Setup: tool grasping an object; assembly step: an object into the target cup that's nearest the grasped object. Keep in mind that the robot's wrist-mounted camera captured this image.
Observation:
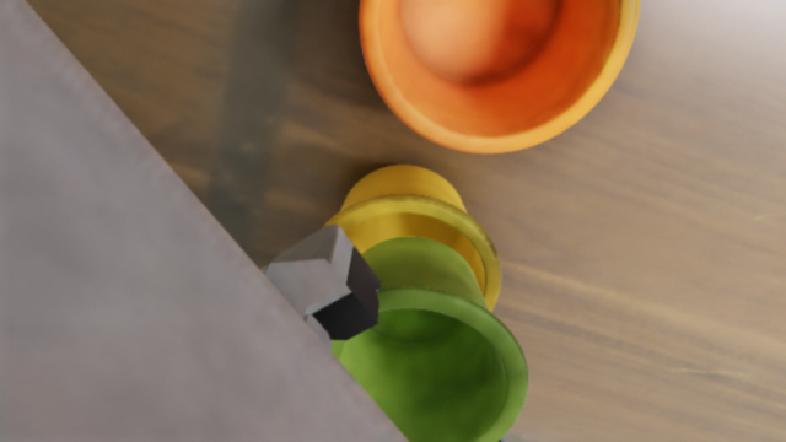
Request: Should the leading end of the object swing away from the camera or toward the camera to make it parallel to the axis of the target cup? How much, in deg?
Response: 4 degrees toward
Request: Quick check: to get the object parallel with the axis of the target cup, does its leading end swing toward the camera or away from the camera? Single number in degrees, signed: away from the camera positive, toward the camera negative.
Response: -4
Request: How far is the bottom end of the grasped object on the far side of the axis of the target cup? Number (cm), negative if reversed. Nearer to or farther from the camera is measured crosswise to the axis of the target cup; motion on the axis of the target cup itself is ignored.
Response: -0.01
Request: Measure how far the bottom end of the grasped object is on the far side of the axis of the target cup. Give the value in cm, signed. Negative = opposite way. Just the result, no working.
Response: -0.01
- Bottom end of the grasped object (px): [410, 293]
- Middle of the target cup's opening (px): [402, 286]
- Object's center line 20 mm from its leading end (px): [410, 338]
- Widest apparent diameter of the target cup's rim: 167 px
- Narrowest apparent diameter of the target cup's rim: 135 px
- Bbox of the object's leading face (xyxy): [344, 234, 477, 346]
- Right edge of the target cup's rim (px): [486, 286]
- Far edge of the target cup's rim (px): [402, 349]
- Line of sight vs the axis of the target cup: 36 degrees
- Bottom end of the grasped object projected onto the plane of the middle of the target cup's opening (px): [410, 285]
